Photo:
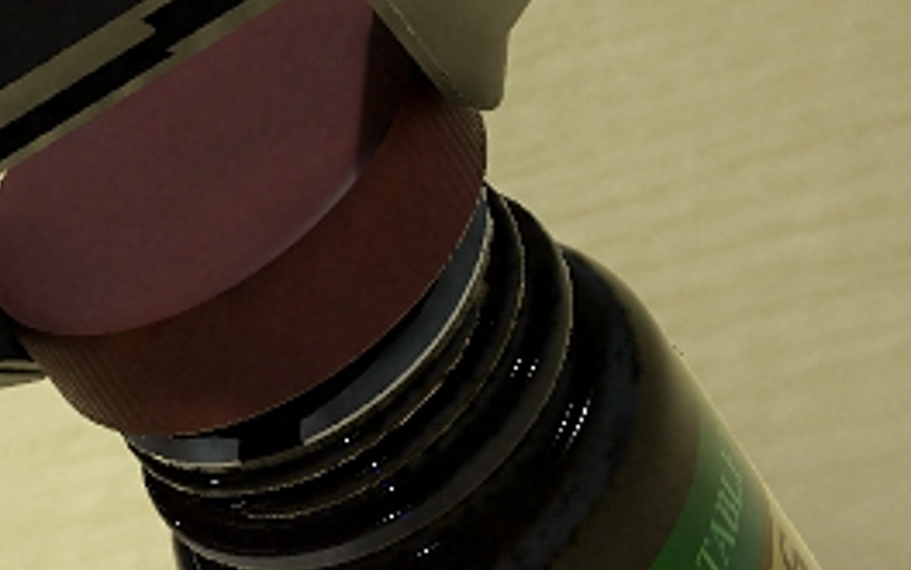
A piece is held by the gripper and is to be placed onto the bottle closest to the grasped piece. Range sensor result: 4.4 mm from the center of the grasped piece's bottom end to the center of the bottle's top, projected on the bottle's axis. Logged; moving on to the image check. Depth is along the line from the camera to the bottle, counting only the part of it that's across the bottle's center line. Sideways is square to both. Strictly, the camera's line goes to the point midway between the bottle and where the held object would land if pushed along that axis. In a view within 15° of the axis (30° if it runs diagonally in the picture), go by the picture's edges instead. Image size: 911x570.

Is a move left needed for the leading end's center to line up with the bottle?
yes
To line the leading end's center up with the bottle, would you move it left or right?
left
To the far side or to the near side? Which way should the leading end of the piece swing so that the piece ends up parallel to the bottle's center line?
far side
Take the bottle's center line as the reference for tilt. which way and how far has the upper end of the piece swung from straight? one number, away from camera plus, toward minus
+3°
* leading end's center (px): (263, 241)
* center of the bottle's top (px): (285, 283)
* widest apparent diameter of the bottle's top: 445 px
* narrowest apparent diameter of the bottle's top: 271 px
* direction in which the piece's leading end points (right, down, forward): [0.50, 0.64, 0.59]
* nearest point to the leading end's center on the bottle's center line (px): (259, 248)
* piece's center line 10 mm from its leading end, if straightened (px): (202, 160)
